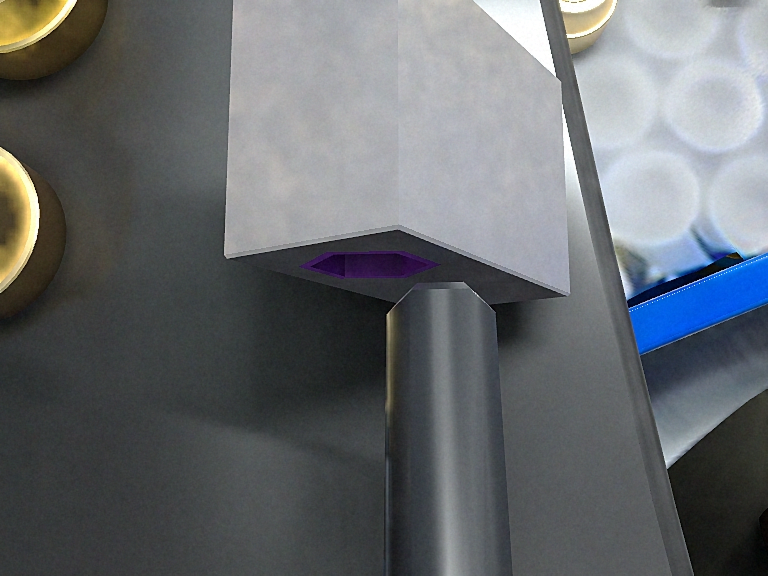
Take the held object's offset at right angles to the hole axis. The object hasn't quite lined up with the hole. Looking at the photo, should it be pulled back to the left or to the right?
It should be pulled back to the left.

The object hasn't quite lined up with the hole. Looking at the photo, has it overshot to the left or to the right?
It has overshot to the right.

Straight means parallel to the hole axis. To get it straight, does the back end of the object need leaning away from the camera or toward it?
Away from the camera

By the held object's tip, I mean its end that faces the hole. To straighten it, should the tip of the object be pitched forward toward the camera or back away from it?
The tip should be pitched forward toward the camera.

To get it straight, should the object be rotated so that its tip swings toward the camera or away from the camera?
Toward the camera

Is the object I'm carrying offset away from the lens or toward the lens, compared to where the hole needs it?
It's offset toward the lens.
